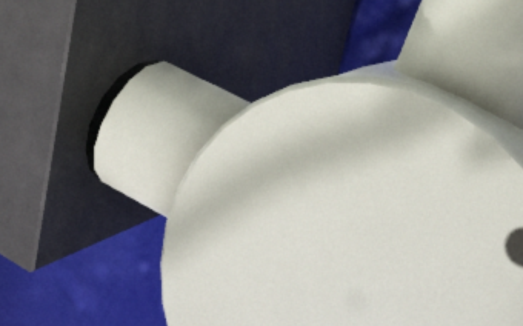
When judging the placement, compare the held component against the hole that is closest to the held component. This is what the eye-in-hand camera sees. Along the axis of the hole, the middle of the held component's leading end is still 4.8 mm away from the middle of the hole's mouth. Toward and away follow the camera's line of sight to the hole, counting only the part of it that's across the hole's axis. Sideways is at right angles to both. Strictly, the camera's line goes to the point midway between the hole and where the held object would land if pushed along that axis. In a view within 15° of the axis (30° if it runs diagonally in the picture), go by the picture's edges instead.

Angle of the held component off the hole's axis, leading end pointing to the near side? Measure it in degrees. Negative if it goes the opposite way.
10
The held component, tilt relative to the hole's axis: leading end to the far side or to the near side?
near side
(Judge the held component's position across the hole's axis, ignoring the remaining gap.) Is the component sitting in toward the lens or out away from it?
in
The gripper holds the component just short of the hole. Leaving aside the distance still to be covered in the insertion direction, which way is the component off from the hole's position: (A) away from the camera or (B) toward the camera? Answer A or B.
B
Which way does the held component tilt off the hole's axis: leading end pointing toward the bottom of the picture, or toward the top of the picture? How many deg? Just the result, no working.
up, 1 degree
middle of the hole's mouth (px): (135, 122)
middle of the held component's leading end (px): (136, 120)
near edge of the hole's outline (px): (98, 104)
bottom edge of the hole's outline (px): (103, 182)
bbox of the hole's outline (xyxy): [85, 60, 180, 183]
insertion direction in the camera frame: [-0.85, -0.32, 0.42]
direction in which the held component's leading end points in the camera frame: [-0.88, -0.40, 0.26]
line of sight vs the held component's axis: 65 degrees
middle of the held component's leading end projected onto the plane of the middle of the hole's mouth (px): (116, 111)
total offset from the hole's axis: 6.9 mm
